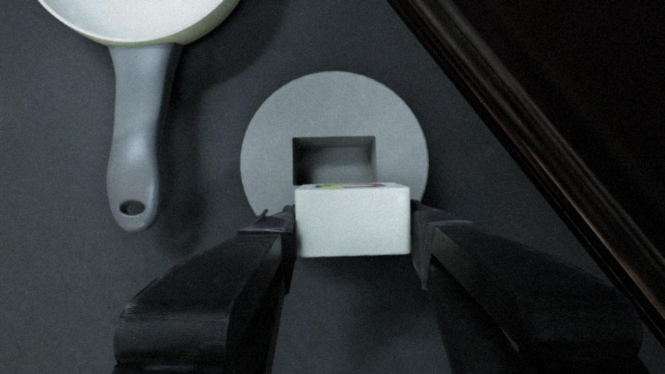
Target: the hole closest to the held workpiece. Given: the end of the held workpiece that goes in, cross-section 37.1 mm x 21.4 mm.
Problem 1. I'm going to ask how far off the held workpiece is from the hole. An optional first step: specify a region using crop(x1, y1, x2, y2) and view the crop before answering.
crop(260, 30, 530, 300)
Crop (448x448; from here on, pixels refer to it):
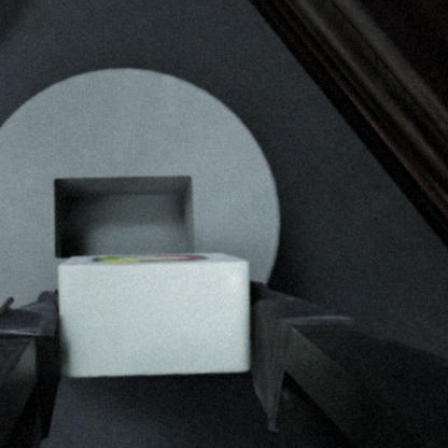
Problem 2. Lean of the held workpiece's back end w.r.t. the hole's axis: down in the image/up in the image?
down
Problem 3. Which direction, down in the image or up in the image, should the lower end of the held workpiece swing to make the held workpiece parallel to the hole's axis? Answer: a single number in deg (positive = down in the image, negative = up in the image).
+11
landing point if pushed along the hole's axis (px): (144, 302)
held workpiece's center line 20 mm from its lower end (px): (152, 307)
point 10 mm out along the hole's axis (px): (124, 209)
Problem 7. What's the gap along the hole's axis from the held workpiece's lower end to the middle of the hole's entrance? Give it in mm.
Can't tell exactly when looking along the axis: probably 16 to 36 mm. A look from the side would settle it.
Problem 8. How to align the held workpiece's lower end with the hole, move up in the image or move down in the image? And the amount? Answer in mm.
23.6 mm up
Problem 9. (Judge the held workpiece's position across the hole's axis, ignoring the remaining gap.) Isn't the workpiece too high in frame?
No
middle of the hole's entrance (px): (124, 216)
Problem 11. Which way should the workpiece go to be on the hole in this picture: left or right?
left
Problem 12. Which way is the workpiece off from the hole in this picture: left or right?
right
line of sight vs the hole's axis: 11°
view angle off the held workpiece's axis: 7°
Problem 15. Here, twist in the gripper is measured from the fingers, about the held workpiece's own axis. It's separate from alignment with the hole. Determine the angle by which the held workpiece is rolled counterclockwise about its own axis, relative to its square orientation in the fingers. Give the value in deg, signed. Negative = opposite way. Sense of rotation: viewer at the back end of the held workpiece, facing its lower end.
+1
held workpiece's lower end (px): (147, 296)
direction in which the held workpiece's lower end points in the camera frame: [-0.01, -0.06, 1.00]
